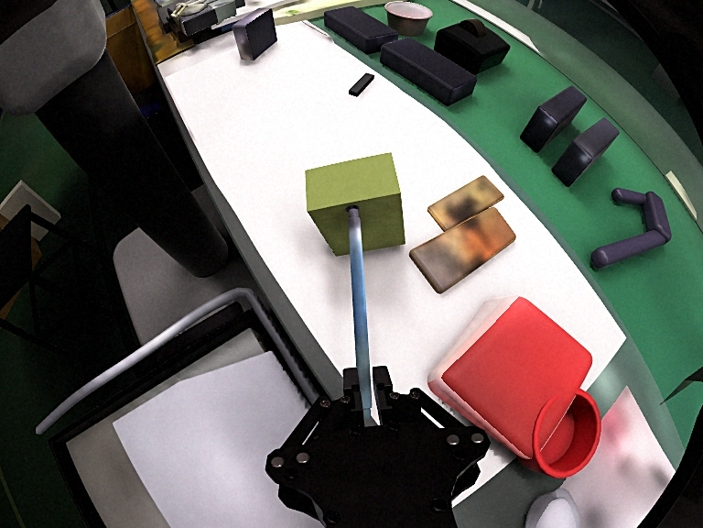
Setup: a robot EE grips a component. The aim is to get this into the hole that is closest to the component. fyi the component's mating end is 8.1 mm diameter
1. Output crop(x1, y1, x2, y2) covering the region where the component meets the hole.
crop(290, 170, 390, 270)
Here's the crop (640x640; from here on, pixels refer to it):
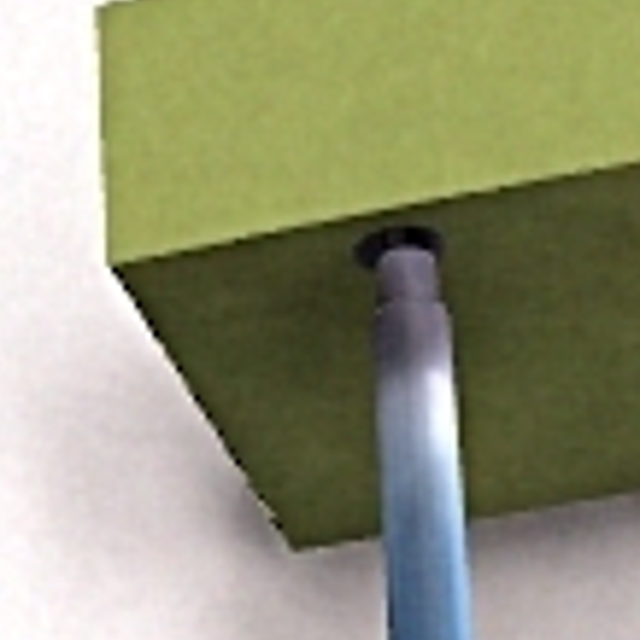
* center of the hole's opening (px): [399, 250]
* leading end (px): [406, 259]
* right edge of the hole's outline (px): [440, 245]
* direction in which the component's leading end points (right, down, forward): [-0.05, -0.96, 0.28]
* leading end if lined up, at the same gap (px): [402, 273]
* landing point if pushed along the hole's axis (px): [403, 236]
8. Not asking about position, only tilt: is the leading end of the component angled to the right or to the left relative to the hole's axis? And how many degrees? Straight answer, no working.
right, 4°
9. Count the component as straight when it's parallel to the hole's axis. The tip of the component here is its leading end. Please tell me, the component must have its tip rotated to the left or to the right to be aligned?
To the left.
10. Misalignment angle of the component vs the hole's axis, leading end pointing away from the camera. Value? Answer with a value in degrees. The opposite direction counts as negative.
-5
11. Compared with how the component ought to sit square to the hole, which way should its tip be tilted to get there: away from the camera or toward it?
Away from the camera
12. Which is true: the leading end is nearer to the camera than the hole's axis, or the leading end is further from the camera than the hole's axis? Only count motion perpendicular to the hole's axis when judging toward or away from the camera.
nearer
